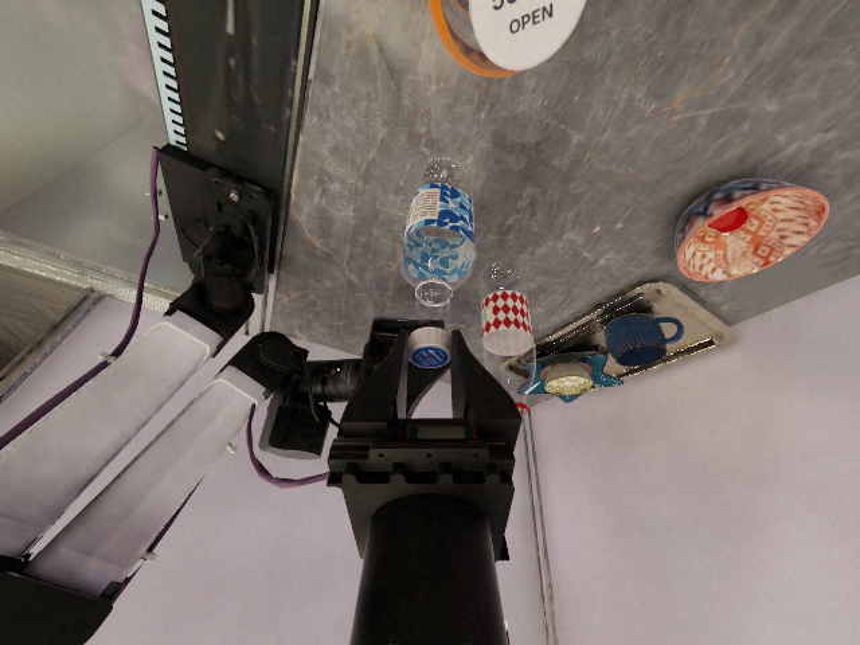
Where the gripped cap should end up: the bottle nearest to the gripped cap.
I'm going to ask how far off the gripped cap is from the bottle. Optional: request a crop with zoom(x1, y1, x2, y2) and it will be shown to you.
zoom(360, 270, 500, 410)
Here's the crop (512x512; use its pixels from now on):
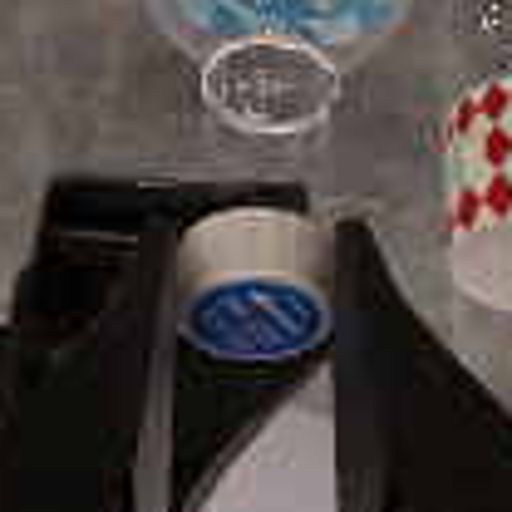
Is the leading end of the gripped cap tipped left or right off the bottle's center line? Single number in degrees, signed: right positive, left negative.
-3.8
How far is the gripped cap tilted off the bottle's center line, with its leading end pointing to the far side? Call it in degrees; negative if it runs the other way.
3.6
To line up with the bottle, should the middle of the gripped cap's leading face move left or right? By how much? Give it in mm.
0 mm
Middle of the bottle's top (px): [265, 144]
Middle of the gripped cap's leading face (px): [255, 256]
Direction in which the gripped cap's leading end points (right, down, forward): [0.00, -0.76, 0.64]
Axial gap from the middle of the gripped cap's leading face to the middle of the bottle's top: 28 mm
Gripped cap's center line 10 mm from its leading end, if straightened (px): [252, 301]
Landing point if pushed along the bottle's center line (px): [265, 143]
